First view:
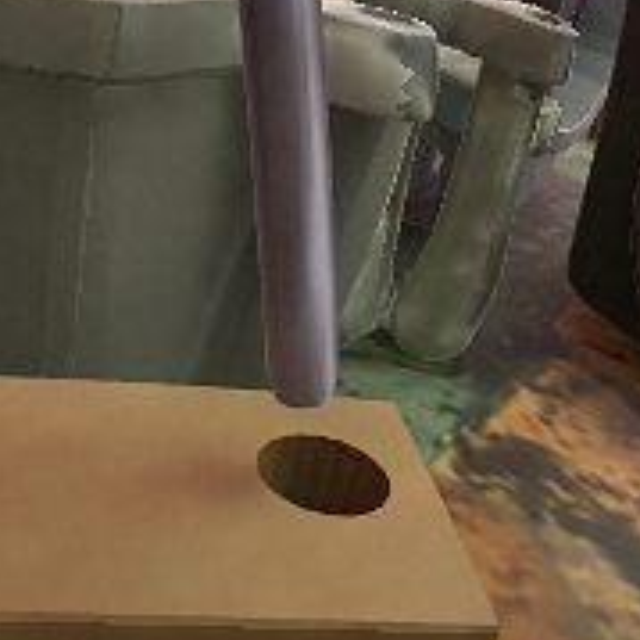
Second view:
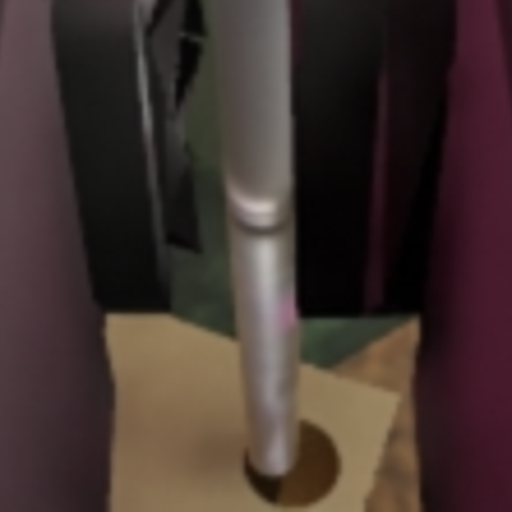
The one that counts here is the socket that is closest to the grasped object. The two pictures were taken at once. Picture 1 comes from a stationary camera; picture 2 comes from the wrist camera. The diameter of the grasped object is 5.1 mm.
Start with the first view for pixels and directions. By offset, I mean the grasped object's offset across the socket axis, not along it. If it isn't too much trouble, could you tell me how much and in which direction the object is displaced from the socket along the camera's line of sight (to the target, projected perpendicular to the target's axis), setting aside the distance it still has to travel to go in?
2.3 mm toward the camera
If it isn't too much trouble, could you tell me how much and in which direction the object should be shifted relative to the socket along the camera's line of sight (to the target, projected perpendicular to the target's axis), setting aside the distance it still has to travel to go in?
2.3 mm away from the camera
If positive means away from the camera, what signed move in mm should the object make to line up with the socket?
+2.3 mm
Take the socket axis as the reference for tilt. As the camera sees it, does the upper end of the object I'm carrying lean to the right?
No
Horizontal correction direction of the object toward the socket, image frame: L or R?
R
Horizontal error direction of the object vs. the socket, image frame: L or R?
L
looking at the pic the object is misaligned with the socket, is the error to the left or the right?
to the left
